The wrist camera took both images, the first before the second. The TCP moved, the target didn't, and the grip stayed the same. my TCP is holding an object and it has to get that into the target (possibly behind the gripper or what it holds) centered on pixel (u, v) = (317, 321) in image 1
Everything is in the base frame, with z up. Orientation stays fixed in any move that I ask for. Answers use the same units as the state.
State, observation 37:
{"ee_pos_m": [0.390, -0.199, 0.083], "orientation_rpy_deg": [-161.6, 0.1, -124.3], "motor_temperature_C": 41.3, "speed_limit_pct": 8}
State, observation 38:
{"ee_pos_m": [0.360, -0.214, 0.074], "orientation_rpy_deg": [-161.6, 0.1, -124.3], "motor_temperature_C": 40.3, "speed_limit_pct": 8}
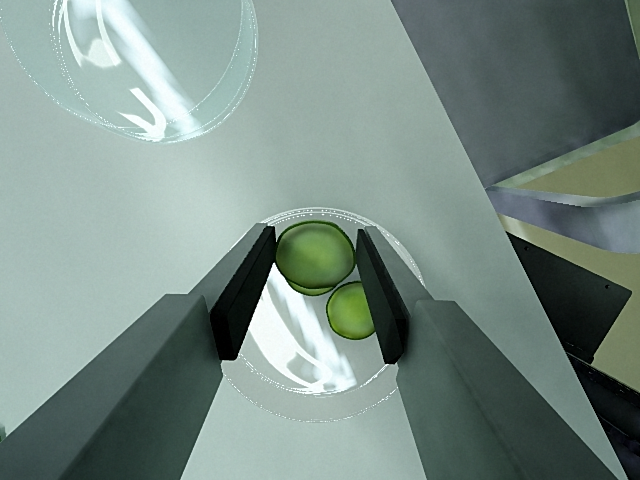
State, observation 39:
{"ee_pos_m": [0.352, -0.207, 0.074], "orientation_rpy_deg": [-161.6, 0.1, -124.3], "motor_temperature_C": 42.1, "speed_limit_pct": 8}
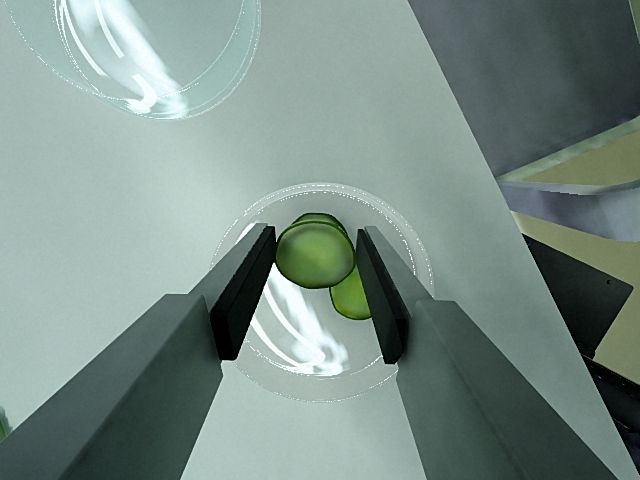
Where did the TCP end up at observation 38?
[0.360, -0.214, 0.074]
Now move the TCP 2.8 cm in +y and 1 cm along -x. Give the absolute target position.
[0.342, -0.179, 0.074]
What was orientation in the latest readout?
[-161.6, 0.1, -124.3]
